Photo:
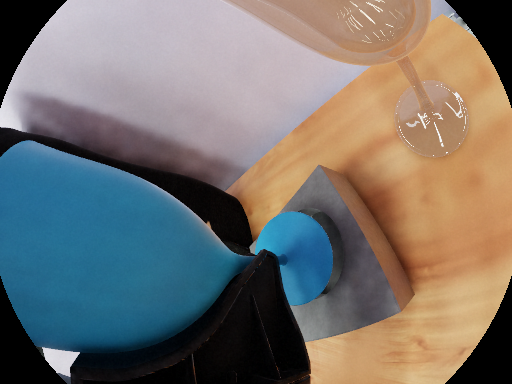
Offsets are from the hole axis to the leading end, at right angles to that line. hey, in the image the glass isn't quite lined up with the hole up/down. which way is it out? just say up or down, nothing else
down
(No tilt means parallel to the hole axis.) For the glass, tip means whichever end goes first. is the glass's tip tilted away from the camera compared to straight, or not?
yes
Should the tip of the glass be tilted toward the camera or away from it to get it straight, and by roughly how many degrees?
Toward the camera, 13°
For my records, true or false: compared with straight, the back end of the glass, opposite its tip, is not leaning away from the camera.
True
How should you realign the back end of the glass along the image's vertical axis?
Tilt it up
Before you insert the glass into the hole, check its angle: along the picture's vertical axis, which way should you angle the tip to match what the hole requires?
Down
